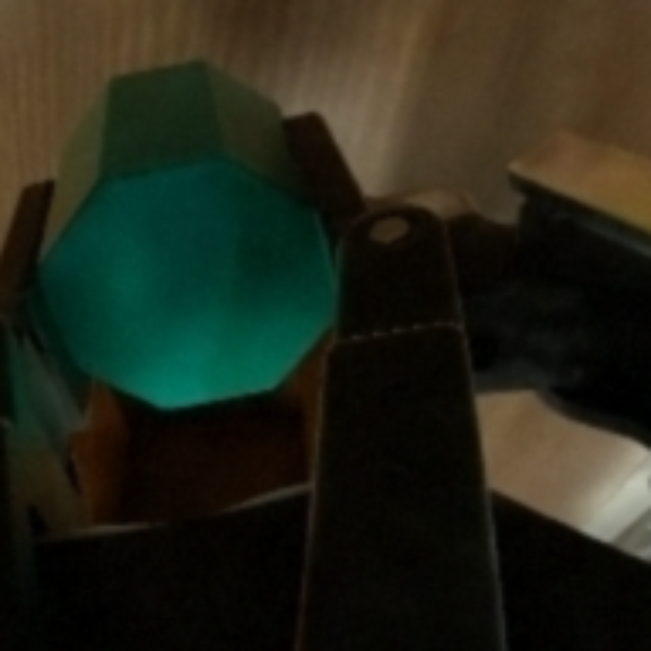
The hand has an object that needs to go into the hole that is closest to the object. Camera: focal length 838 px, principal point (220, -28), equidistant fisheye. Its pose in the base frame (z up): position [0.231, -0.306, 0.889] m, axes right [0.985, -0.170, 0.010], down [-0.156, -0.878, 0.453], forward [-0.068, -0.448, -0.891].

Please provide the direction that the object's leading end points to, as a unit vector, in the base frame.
[0.02, -0.97, 0.24]
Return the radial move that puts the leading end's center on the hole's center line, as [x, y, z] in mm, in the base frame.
[-9.5, 0.0, 2.1]
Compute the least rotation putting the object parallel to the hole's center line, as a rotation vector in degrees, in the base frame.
[14, 0, -1]
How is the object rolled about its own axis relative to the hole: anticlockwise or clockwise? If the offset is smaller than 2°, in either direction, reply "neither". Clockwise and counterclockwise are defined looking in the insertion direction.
anticlockwise
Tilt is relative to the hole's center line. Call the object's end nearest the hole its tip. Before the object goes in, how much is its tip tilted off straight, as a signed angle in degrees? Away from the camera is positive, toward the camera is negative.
-14°
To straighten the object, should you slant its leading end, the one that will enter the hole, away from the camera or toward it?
away
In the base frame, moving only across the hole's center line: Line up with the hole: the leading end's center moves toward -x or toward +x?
-x
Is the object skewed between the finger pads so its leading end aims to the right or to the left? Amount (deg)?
left, 4°
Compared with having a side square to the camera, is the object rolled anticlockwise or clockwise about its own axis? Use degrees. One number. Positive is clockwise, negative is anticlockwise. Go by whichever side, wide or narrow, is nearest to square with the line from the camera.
+4
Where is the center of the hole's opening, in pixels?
(197, 457)
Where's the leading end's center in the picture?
(209, 321)
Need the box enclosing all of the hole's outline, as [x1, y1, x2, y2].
[81, 357, 314, 560]
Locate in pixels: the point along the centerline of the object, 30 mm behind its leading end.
(169, 156)
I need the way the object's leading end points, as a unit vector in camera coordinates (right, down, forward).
[0.19, 0.96, 0.22]
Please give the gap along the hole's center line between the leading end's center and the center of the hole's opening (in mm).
39.4 mm
